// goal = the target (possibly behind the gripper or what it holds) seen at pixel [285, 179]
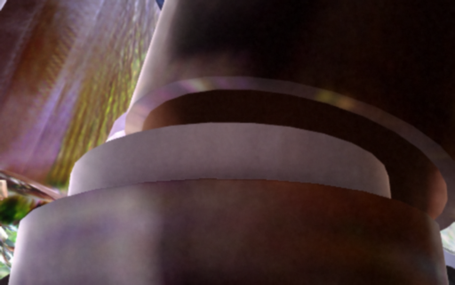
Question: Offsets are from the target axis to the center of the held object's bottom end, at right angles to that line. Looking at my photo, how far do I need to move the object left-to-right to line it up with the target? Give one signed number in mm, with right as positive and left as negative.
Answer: +11.5 mm
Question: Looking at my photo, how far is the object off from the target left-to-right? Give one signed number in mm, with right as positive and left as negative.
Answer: -11.5 mm
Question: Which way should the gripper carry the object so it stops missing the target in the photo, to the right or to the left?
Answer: It should carry it to the right.
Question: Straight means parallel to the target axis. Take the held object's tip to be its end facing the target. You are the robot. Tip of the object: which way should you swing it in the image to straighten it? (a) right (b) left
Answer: a
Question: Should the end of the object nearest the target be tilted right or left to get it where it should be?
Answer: right
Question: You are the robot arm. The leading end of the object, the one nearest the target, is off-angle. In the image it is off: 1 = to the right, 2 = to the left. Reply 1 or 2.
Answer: 2
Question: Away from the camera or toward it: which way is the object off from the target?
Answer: toward
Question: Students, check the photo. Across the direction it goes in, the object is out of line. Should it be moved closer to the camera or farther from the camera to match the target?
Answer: Farther
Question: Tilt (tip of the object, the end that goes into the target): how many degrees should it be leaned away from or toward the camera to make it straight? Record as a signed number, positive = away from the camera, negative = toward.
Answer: 2.8°
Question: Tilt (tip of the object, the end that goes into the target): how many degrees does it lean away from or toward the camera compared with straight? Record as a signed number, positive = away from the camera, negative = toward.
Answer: -2.8°
